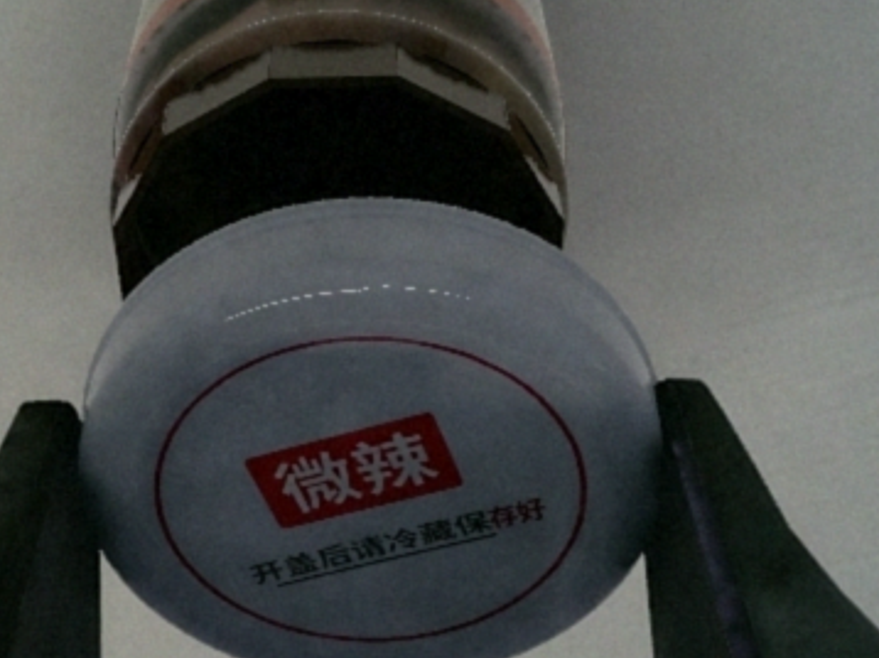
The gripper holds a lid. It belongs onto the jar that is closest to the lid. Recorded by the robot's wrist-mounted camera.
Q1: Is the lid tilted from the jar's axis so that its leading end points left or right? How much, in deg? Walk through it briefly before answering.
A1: Leading end at (368, 431)
10 mm back along its center line: (369, 496)
If it were straight, that would be at (370, 495)
The difference has a component of 1.1 px left
At about 9.55 px/mm, that's 1.1 / 9.55 = 0.1 mm
Its rear end leans asin(0.1 / 10) = 1° that way, so its leading end points right
Answer: Right, 1°
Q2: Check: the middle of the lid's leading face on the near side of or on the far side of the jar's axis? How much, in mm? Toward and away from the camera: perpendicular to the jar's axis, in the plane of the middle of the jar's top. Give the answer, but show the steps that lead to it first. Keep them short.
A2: Leading end at (368, 431), jar at (338, 274)
Gap along the axis ≈ 26.2 mm
Pushed straight on, it lands at (366, 290)
Its miss has a component of 16.5 px to the far side
Scale that way ≈ 6.56 px/mm
Offset = 16.5 / 6.56 = 2.5 mm
Answer: Far side, 2.5 mm
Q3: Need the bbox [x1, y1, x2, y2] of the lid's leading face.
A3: [85, 194, 657, 618]
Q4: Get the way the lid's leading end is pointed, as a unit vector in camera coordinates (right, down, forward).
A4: [0.04, -0.63, 0.78]
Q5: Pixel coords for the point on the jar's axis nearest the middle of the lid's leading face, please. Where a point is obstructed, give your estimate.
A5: (337, 414)
